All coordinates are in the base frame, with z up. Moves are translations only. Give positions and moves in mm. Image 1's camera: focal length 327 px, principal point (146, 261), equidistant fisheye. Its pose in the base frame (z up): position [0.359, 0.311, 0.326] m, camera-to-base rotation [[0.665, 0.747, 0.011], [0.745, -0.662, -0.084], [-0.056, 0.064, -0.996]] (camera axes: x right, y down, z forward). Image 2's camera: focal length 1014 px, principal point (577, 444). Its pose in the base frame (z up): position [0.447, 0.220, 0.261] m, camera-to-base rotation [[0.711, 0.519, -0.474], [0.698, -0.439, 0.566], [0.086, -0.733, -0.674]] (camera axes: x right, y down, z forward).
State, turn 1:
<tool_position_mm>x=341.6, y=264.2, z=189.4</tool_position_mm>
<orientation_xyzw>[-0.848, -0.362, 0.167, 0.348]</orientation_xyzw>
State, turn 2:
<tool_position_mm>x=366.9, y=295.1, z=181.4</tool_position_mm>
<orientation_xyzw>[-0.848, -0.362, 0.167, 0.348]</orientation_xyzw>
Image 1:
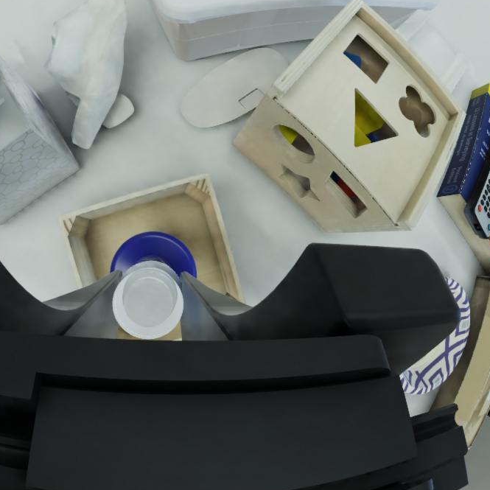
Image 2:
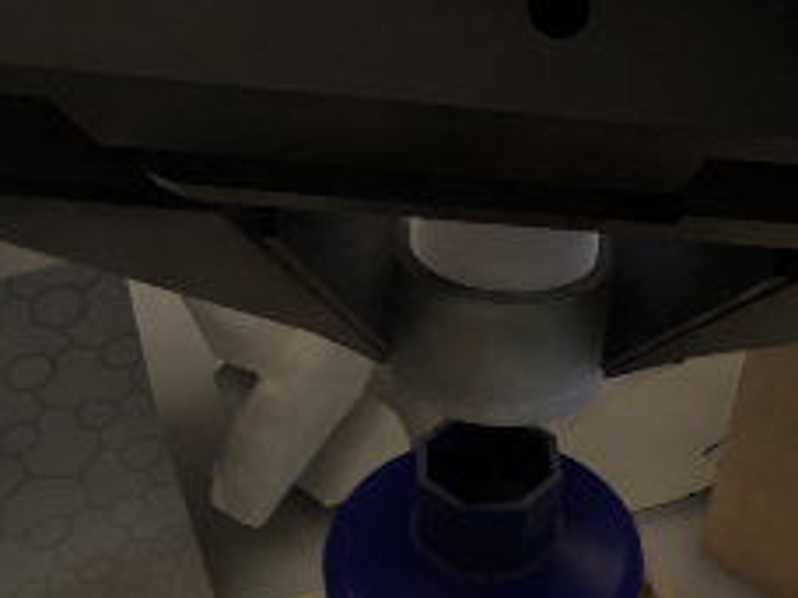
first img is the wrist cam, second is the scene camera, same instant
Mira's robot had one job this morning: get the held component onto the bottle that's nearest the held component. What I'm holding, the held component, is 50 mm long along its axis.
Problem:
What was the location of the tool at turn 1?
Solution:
x=341.6, y=264.2, z=189.4
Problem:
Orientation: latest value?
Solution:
[-0.848, -0.362, 0.167, 0.348]
